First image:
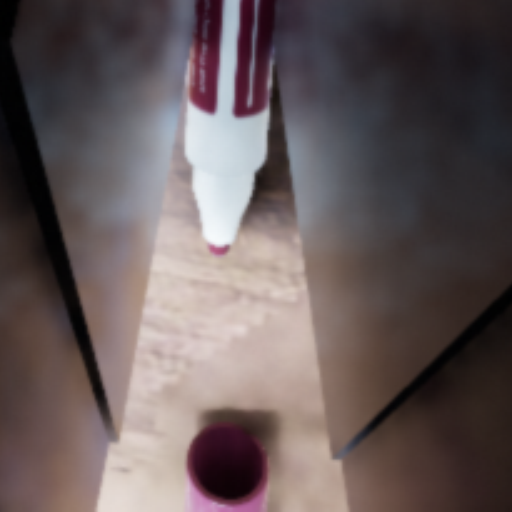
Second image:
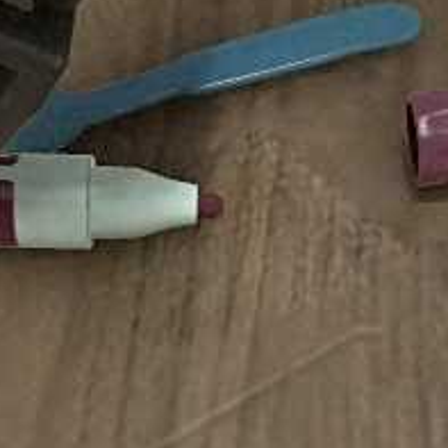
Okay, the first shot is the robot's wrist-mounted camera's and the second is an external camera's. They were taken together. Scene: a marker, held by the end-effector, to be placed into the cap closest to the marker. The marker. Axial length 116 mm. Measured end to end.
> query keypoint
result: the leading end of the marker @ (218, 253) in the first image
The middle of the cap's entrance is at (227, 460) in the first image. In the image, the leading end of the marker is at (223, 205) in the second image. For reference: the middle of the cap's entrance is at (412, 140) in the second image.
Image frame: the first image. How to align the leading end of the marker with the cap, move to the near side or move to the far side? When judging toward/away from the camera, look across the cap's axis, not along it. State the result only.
near side
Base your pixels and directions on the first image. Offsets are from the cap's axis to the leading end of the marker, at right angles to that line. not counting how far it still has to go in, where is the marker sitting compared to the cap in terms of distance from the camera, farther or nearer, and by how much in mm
farther, 6.4 mm
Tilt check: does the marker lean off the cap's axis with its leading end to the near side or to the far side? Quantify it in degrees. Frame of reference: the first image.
far side, 12.3°
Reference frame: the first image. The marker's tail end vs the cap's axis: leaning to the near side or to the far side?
near side
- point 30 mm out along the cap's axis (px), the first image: (236, 302)
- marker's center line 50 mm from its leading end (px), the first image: (232, 35)
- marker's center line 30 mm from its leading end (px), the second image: (59, 201)
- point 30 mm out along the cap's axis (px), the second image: (247, 161)
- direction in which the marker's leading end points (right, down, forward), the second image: [1.00, 0.02, 0.07]
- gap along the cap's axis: 35.7 mm
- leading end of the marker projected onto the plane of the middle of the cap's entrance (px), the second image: (416, 181)
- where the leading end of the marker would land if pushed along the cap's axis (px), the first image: (208, 427)
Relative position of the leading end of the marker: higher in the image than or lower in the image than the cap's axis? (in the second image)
lower
